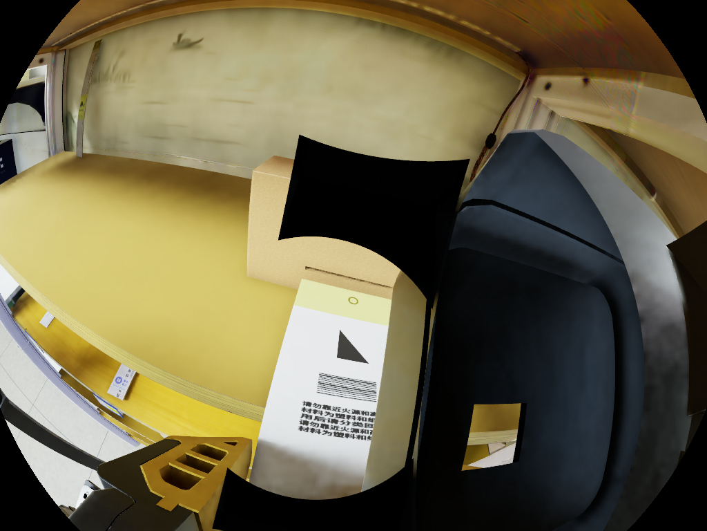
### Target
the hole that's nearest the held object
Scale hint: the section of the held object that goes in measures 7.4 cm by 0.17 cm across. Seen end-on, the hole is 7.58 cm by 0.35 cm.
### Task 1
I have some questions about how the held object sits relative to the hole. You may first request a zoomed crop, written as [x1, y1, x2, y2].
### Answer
[170, 151, 550, 531]
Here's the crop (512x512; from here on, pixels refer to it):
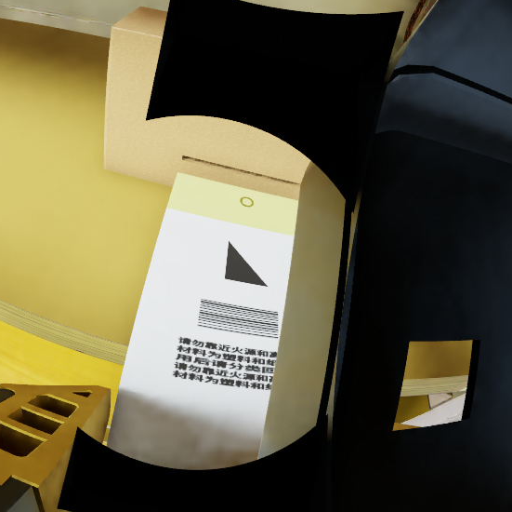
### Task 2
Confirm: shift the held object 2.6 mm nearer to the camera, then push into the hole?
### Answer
No. That move goes the wrong way. Move the held object 2.6 mm further from the camera. Then guide it straight in.
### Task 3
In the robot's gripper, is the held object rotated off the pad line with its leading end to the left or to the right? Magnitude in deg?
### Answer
left, 1°
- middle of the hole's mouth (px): (248, 173)
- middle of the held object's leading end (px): (247, 189)
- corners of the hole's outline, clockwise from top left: (182, 155), (313, 186), (311, 191), (181, 160)
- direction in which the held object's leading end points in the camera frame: [0.05, -0.60, 0.80]
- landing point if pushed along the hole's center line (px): (249, 170)
